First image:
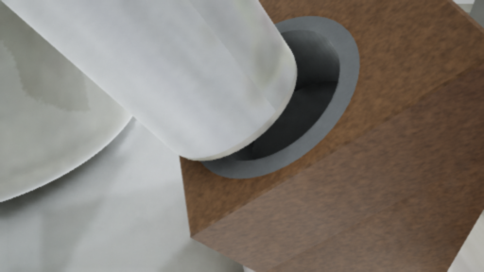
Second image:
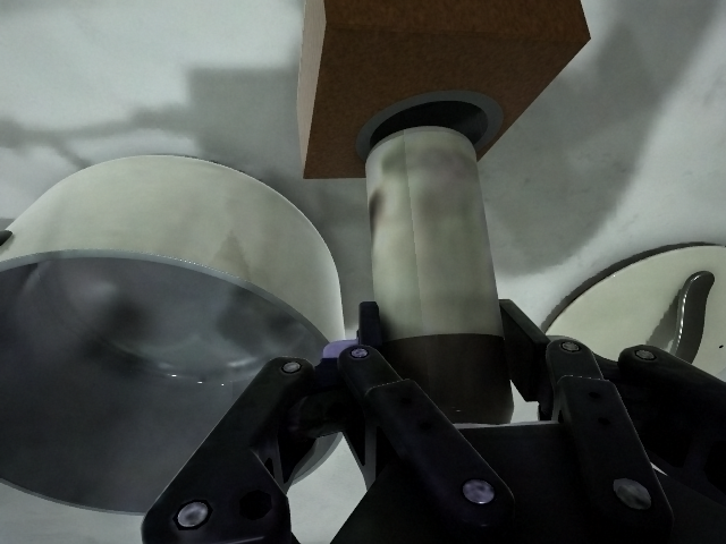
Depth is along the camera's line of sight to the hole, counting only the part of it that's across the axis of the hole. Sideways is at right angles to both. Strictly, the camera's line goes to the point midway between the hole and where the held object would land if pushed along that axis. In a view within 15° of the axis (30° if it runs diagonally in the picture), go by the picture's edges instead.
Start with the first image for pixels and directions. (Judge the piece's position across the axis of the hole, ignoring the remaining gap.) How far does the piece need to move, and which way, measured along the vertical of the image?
10 mm toward the top
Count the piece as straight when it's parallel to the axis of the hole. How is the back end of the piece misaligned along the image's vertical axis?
Tilted up
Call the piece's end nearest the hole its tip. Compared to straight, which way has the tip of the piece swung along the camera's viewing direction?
Toward the camera
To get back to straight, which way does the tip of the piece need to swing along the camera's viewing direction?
Away from the camera
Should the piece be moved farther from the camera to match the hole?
No
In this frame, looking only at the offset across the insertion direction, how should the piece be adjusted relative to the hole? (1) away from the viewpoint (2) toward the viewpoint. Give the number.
2
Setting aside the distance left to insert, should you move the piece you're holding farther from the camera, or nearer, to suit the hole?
Nearer
